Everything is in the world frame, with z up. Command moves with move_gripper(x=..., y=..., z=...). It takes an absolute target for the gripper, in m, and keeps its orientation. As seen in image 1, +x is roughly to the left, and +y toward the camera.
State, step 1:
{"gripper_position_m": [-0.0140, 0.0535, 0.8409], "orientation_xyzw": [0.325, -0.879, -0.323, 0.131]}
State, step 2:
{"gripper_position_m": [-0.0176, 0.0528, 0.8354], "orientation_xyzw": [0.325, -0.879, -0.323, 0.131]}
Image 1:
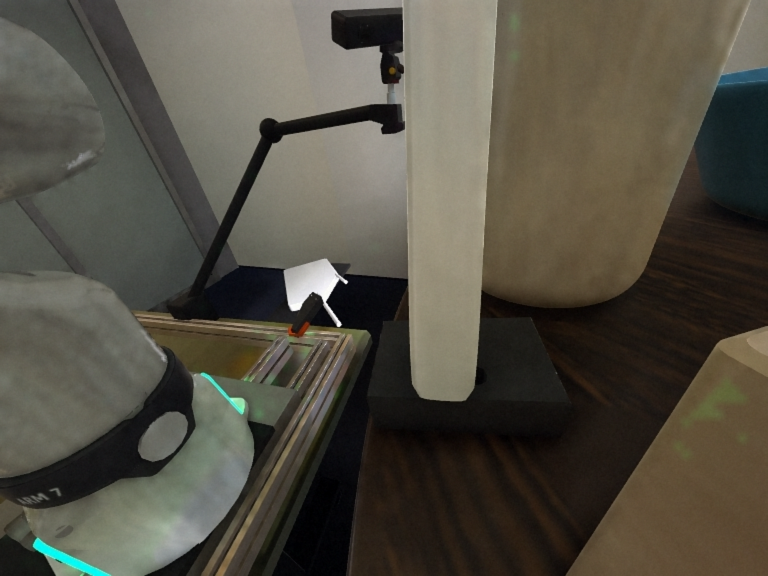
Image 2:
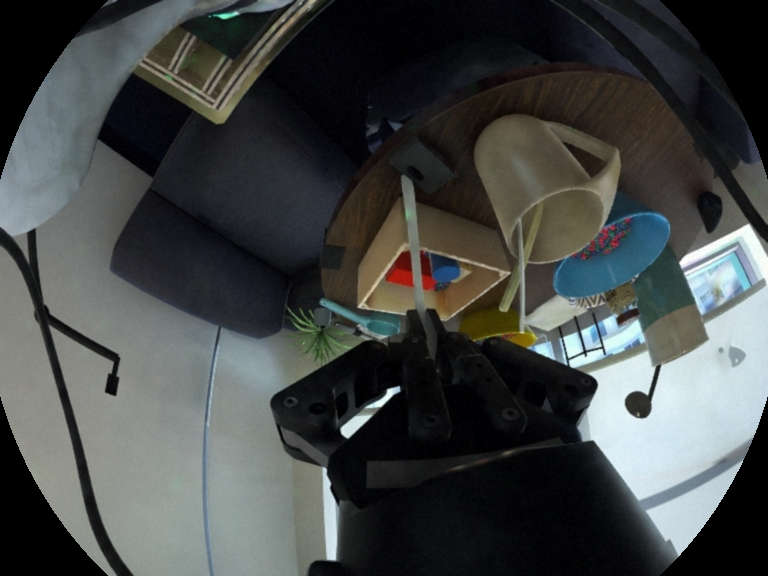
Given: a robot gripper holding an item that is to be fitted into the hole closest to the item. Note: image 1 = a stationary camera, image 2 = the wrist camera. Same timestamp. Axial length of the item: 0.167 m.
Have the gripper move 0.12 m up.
move_gripper(x=-0.0176, y=0.0528, z=0.9554)
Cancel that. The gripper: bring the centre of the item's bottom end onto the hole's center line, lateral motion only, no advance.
move_gripper(x=-0.0198, y=0.0445, z=0.8354)
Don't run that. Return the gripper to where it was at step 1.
move_gripper(x=-0.0140, y=0.0535, z=0.8409)
